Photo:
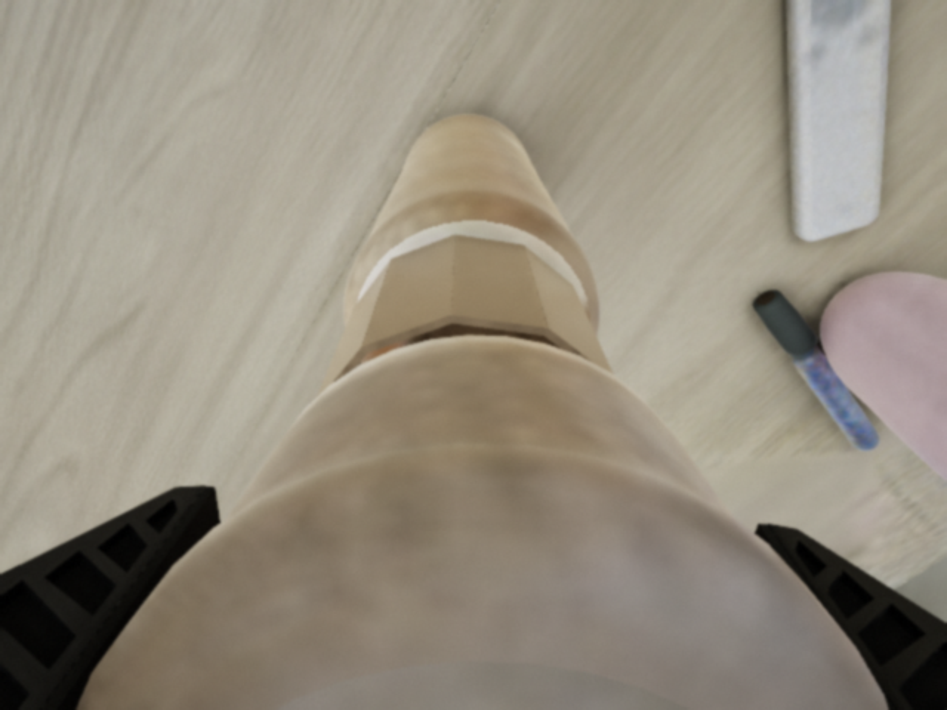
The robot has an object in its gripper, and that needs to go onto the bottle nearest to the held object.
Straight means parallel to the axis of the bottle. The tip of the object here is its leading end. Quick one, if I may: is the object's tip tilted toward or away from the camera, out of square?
Away
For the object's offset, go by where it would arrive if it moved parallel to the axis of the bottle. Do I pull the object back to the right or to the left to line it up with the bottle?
left
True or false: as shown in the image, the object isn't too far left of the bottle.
True
